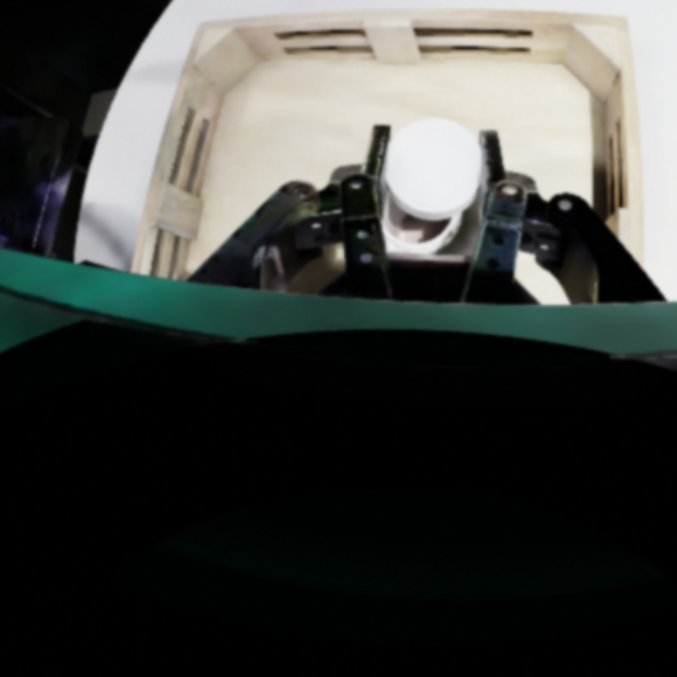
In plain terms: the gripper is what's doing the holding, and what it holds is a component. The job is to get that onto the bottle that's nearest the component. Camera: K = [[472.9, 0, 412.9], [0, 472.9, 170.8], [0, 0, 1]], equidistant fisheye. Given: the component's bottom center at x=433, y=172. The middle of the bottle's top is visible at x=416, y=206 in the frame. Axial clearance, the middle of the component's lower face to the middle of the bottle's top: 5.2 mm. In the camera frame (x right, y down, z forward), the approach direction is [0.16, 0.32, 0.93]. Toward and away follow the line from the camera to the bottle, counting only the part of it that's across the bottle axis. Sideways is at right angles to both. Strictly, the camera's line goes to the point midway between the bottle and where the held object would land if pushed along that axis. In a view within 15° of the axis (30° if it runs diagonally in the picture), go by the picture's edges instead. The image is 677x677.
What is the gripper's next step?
Swing the component's rear end 7° to the left and 3° further from the camera, pivoting on its bottom. Shift the component 13 mm to the left and 8 mm nearer to the camera. Then guide it straight on.
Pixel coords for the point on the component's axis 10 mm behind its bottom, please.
x=434, y=164
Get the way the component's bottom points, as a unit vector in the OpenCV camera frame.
[0.02, 0.32, 0.95]
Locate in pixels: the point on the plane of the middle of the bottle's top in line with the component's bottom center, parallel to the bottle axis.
x=435, y=176
